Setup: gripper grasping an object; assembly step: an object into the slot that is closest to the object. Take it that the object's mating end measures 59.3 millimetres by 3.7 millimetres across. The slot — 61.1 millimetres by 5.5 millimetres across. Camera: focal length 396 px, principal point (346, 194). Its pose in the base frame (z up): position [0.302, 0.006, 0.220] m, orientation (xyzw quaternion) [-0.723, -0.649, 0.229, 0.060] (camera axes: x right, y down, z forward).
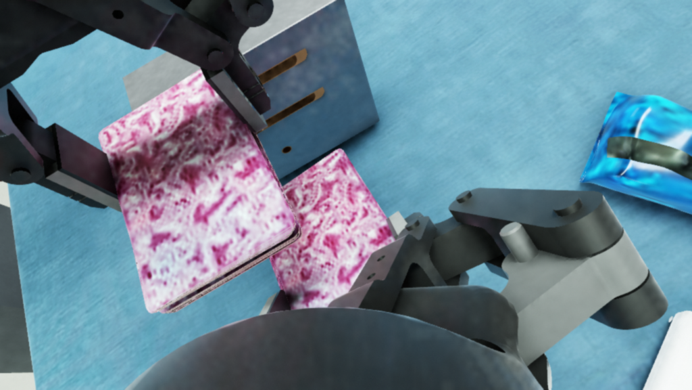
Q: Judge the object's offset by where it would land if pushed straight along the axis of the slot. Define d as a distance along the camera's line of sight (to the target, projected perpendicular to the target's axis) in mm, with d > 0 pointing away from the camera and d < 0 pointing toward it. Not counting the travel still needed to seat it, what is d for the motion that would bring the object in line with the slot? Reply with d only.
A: -10
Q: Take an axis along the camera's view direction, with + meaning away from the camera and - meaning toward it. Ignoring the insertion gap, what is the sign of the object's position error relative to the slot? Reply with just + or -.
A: +
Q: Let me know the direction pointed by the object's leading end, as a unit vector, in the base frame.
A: [-0.90, -0.41, -0.16]
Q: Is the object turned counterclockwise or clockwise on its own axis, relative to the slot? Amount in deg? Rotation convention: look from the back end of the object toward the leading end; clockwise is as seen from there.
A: Counterclockwise, 5 deg
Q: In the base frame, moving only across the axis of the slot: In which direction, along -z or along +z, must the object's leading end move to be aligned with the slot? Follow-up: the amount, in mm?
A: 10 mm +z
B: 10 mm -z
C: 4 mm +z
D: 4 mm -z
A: A
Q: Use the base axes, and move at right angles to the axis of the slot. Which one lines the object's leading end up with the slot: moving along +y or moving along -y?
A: +y
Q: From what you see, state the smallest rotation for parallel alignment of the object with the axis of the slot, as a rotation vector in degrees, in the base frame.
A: [-4, 9, -1]
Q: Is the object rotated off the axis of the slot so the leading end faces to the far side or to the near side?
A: Far side
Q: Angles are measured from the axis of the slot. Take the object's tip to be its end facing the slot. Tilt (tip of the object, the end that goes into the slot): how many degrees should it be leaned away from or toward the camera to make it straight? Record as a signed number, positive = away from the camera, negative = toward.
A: -9°
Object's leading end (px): (296, 179)
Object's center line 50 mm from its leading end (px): (332, 253)
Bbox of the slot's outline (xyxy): [220, 93, 314, 154]
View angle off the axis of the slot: 49 deg
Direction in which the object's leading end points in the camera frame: [-0.40, -0.69, 0.60]
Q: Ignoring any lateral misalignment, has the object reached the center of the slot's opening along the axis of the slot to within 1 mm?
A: No
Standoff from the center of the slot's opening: 34 mm
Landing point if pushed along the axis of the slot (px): (273, 134)
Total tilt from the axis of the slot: 9 deg
